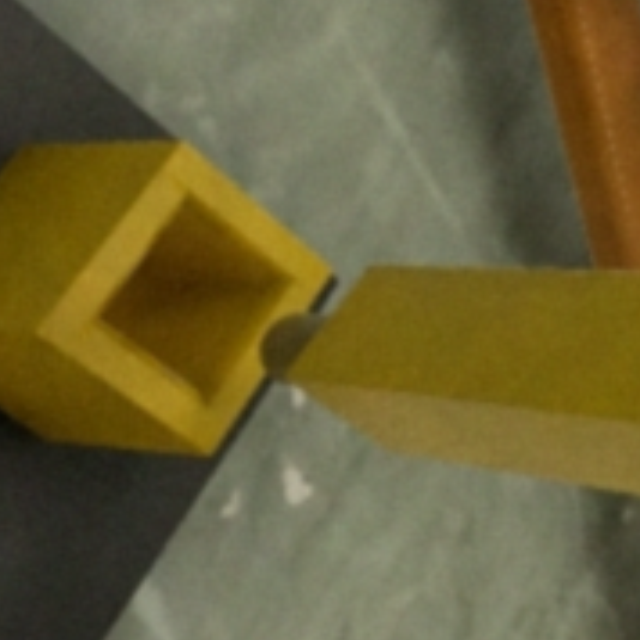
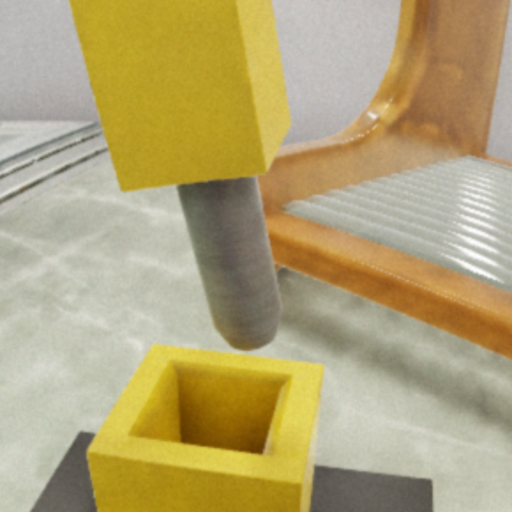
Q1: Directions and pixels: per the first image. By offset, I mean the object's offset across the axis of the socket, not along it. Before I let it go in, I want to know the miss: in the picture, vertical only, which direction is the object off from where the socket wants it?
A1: Down
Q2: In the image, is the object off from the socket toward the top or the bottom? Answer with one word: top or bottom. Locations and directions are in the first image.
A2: bottom
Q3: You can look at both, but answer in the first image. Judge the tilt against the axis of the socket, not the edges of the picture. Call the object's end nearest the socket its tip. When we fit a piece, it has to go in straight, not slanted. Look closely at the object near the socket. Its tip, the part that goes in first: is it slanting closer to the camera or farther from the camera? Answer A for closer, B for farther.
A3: B
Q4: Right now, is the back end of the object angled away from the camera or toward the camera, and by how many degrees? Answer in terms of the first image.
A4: Toward the camera, 14 degrees
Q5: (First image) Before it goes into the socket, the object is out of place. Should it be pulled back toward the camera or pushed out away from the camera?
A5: Pulled back
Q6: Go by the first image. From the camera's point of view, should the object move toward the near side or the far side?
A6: Toward the near side.
